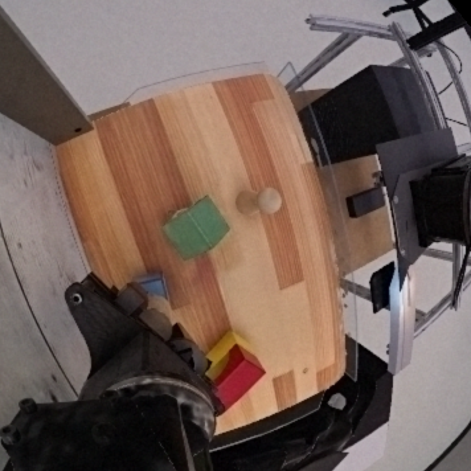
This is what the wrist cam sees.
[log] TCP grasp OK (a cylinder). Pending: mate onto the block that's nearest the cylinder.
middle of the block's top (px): (149, 298)
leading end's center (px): (151, 312)
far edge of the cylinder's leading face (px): (149, 330)
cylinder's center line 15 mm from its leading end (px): (150, 320)
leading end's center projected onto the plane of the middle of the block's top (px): (152, 299)
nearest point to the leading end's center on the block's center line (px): (148, 311)
